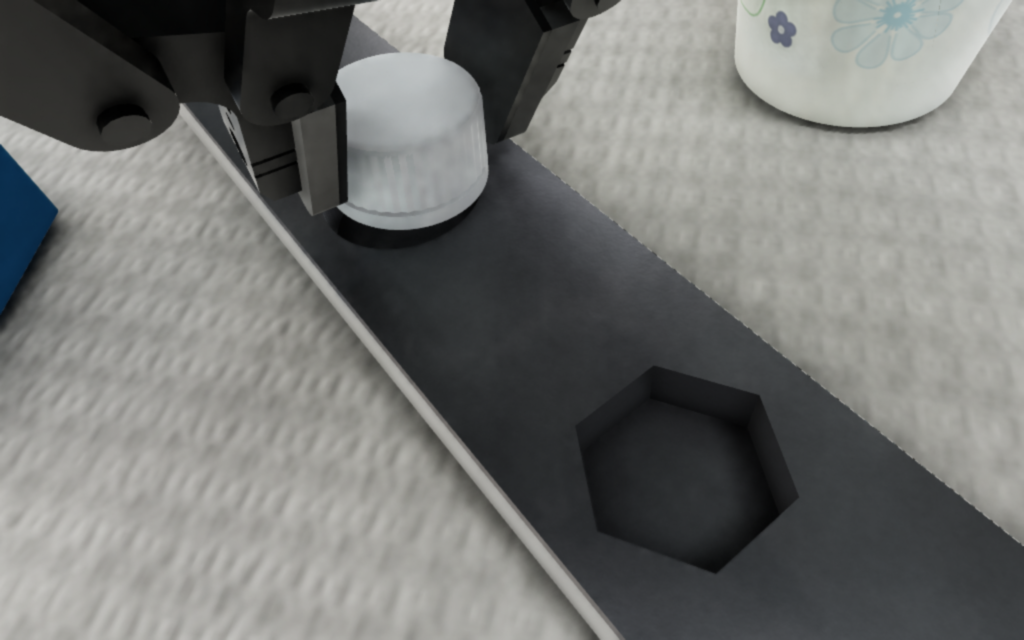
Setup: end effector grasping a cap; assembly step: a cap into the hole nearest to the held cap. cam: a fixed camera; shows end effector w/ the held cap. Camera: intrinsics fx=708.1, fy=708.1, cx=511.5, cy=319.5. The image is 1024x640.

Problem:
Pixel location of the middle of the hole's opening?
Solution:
(401, 187)

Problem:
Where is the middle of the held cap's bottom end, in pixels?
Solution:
(408, 174)

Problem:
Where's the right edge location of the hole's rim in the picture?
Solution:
(480, 165)

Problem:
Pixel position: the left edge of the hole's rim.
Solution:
(321, 209)

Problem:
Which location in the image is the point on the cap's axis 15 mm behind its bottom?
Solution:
(397, 110)

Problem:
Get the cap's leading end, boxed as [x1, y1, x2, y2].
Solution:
[327, 125, 488, 230]

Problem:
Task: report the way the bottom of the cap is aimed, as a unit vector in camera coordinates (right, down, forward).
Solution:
[0.02, 0.62, 0.79]

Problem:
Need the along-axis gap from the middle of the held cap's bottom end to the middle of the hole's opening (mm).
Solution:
2 mm

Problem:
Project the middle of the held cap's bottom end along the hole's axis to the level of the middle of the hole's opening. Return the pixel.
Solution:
(410, 180)

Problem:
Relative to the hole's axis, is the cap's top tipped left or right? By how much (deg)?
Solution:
right, 5.0 deg

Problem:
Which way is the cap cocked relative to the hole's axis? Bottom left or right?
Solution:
left

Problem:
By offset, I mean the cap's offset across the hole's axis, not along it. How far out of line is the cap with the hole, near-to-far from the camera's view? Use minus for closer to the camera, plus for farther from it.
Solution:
+1 mm

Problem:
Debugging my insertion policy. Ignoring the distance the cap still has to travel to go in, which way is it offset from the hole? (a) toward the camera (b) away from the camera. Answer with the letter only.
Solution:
b

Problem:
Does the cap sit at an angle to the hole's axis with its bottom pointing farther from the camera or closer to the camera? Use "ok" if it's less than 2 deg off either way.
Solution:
ok
